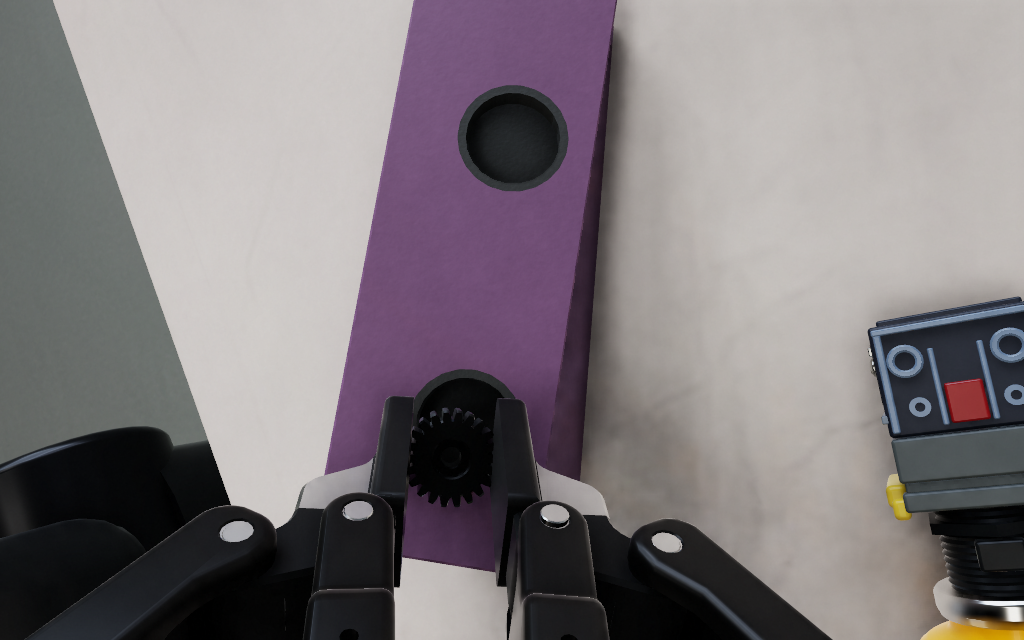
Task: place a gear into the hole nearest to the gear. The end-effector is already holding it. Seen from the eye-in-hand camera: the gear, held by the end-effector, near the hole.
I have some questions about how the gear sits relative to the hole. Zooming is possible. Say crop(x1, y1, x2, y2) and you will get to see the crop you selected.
crop(300, 280, 570, 550)
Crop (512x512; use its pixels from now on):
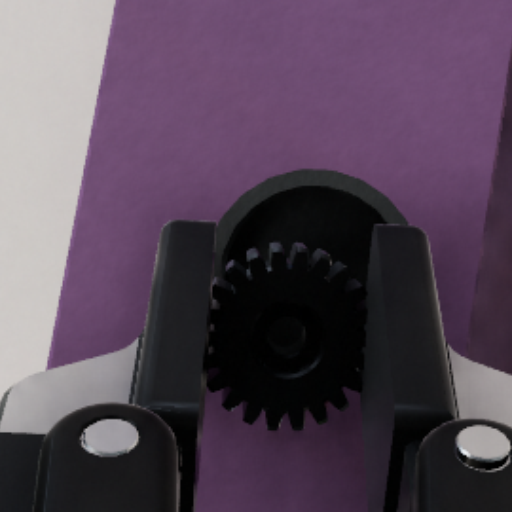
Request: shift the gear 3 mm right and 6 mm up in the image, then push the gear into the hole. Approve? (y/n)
No. Swing the gear's tail end 6 degrees left and 4 degrees up in the image, pivoting on its leading end. Then make that move, and push it straight in.
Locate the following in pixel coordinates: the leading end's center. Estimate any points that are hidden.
(284, 327)
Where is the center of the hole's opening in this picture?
(312, 279)
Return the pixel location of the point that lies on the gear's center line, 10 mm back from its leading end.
(287, 337)
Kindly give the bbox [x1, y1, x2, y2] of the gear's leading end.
[197, 241, 370, 414]
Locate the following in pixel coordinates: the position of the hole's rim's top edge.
(313, 185)
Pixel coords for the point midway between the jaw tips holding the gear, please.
(289, 293)
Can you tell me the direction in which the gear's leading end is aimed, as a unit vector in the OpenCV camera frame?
[-0.11, 0.06, 0.99]
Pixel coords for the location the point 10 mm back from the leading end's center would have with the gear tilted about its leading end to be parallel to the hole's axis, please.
(279, 331)
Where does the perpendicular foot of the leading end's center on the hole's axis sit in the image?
(310, 280)
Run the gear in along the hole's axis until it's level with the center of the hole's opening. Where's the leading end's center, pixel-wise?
(287, 325)
